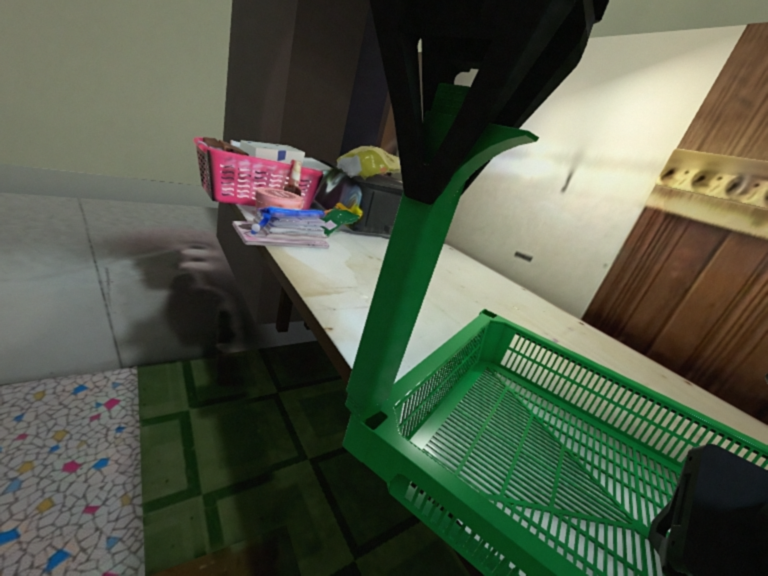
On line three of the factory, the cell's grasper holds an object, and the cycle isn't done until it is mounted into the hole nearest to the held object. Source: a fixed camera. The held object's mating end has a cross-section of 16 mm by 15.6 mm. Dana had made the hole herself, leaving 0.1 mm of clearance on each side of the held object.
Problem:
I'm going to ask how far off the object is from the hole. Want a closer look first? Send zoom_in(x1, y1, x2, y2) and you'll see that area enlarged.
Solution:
zoom_in(300, 330, 410, 440)
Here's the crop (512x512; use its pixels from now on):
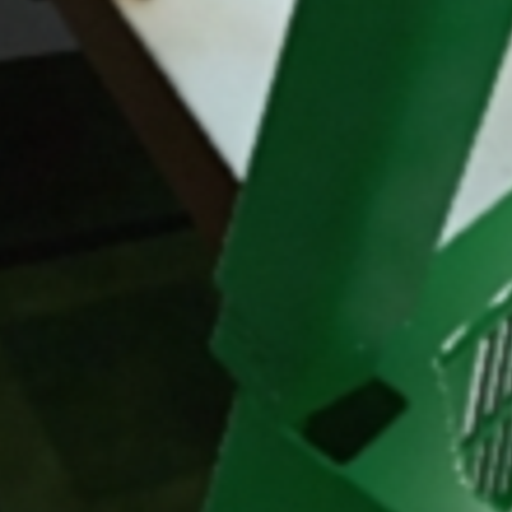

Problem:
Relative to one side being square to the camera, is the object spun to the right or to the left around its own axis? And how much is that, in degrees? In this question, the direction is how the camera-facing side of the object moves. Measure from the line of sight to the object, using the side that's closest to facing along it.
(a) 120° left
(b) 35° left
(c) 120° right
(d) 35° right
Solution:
b

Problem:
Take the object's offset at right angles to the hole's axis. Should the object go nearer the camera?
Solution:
No

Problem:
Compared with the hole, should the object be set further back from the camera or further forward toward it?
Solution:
Further back

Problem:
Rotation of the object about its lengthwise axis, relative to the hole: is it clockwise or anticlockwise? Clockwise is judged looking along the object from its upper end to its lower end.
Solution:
Clockwise
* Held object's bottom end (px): [288, 364]
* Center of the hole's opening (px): [329, 398]
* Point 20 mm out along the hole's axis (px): [368, 281]
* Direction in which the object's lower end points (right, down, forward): [-0.26, 0.88, 0.38]
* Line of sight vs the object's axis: 47°
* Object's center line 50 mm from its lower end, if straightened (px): [387, 43]
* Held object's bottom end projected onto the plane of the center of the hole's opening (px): [279, 391]
